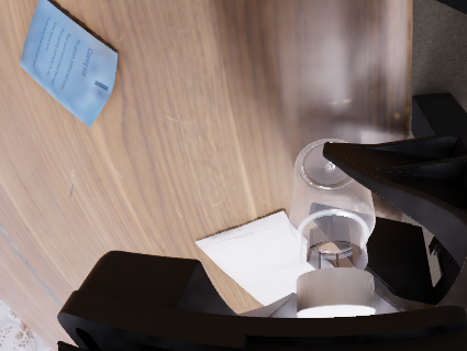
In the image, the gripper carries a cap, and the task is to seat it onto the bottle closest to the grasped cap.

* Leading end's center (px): (334, 280)
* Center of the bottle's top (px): (333, 258)
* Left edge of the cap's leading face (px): (296, 281)
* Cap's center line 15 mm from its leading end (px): (336, 310)
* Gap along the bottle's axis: 6.4 mm
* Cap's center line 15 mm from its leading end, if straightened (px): (335, 306)
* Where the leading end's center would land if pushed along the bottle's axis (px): (334, 270)
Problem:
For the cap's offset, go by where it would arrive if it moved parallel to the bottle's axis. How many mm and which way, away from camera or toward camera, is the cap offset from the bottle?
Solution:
10.1 mm away from the camera.
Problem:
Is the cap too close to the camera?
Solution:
No.
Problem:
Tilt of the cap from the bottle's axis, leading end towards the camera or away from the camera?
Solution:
Towards
